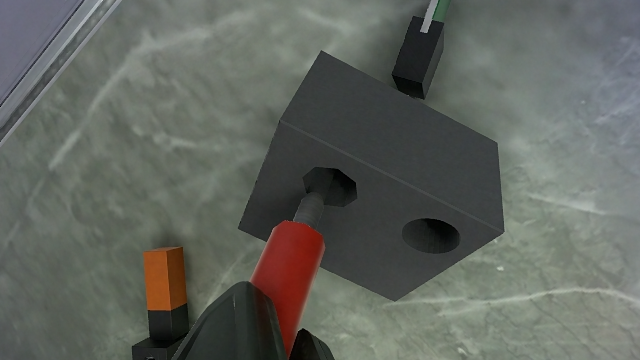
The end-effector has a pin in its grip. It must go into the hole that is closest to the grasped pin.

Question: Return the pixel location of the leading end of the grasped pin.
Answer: [315, 195]
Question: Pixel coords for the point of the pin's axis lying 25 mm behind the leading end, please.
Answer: [281, 282]
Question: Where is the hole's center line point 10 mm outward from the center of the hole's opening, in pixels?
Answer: [319, 217]
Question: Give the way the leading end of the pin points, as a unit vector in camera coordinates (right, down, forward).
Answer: [0.28, -0.71, 0.65]
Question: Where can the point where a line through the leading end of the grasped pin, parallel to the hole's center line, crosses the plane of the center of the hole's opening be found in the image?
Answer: [318, 190]
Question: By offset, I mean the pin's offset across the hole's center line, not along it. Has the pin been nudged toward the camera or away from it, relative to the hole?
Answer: Away from it
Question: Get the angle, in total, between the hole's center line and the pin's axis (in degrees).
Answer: 1.4 degrees
